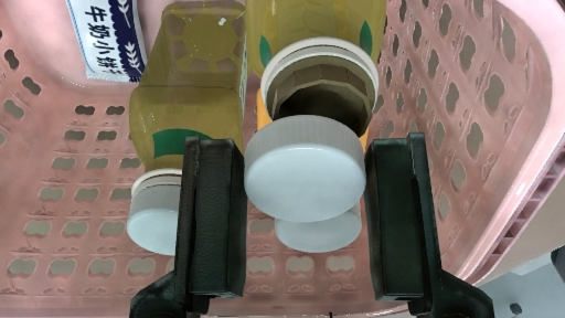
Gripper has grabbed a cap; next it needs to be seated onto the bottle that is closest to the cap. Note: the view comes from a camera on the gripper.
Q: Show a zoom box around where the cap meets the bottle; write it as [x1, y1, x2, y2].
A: [180, 20, 400, 240]
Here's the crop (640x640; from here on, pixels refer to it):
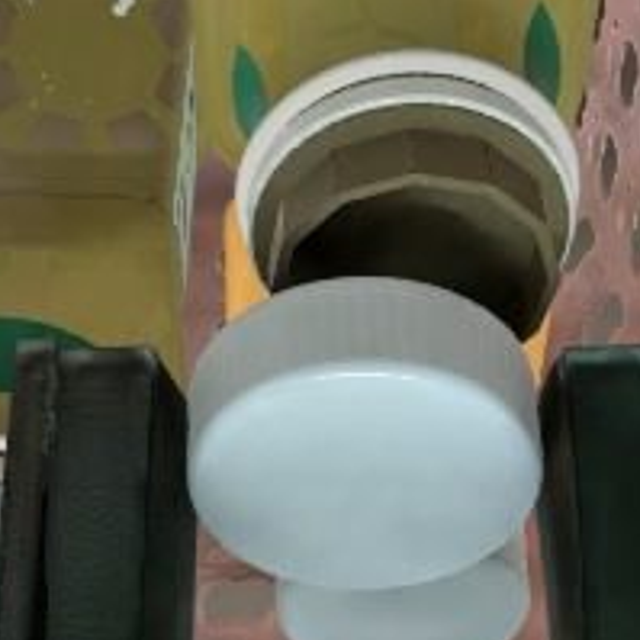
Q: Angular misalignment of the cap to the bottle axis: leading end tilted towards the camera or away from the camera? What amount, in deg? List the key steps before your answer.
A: If it were straight, the cap would be seen about 48° from end-on
It's seen about 47° from end-on
Its tail end leans 48 - 47 = 1° towards the camera, so its leading end points away from the camera
=> away, 1 deg
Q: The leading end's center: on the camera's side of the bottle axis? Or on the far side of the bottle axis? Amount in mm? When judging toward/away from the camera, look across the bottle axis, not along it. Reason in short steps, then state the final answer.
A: Leading end at (361, 404), bottle at (415, 290)
Gap along the axis ≈ 11.1 mm
Pushed straight on, it lands at (358, 335)
Its miss has a component of 40.7 px away from the camera
Scale that way ≈ 6.19 px/mm
Offset = 40.7 / 6.19 = 6.6 mm
=> far side, 6.6 mm
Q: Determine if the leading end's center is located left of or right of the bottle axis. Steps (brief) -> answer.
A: Leading end at (361, 404), bottle at (415, 290)
Gap along the axis ≈ 11.1 mm
Pushed straight on, it lands at (358, 335)
Its miss has a component of 59.9 px left
Scale that way ≈ 8.59 px/mm
Offset = 59.9 / 8.59 = 7.0 mm
=> left
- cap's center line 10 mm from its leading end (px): (363, 472)
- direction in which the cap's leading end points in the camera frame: [0.01, -0.73, 0.68]
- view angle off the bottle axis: 43 deg
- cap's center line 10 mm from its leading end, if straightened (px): (364, 473)
